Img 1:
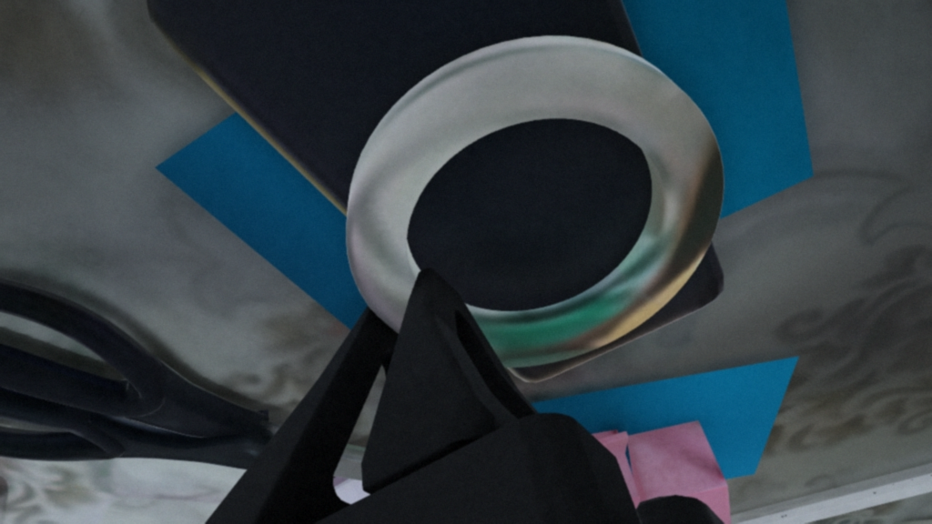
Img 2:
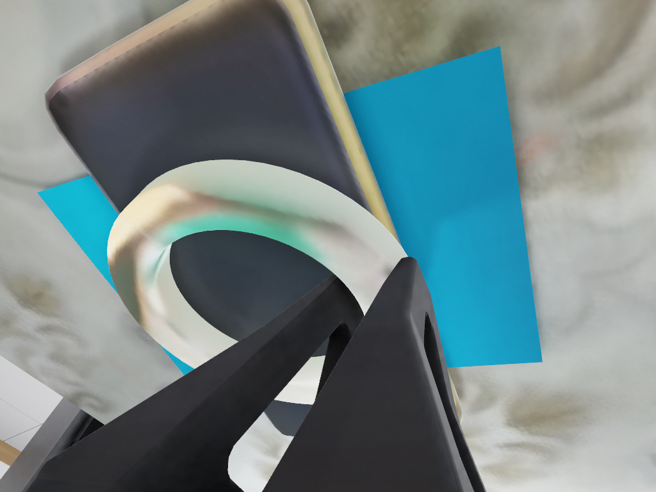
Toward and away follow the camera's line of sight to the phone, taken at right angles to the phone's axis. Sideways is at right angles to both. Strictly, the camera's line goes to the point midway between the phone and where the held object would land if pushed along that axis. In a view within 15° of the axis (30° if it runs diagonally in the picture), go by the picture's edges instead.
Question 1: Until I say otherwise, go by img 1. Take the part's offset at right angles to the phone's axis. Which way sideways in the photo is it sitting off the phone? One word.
right
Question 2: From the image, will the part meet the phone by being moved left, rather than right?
Yes
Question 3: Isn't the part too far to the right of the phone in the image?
Yes
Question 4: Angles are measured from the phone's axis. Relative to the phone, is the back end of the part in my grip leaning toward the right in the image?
Yes
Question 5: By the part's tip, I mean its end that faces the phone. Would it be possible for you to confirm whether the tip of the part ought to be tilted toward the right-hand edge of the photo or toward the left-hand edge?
It ought to be tilted toward the right-hand edge.
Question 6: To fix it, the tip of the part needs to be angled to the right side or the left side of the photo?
It needs to be angled to the right side.
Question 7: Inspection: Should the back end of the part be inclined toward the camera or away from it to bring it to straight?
The back end should be inclined 4° away from the camera.
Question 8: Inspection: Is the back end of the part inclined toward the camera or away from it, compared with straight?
The back end is inclined 4° toward the camera.
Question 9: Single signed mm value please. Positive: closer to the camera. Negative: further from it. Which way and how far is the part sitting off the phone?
-6.6
